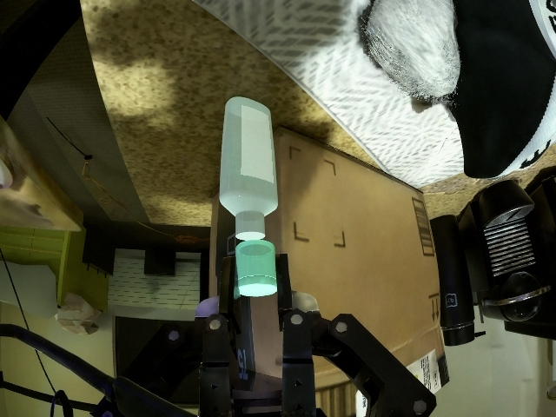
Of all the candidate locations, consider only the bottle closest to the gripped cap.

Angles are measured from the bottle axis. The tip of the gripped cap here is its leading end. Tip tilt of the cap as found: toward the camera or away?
As found, the tip is tilted 12° away from the camera.
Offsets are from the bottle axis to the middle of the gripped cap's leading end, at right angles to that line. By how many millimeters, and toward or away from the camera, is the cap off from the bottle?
3.5 mm toward the camera.
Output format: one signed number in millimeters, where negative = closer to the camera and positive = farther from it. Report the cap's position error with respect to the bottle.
-3.5
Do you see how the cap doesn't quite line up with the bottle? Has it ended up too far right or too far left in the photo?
It's ended up too far right.
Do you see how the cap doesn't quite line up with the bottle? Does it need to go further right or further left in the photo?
It needs to go further left.
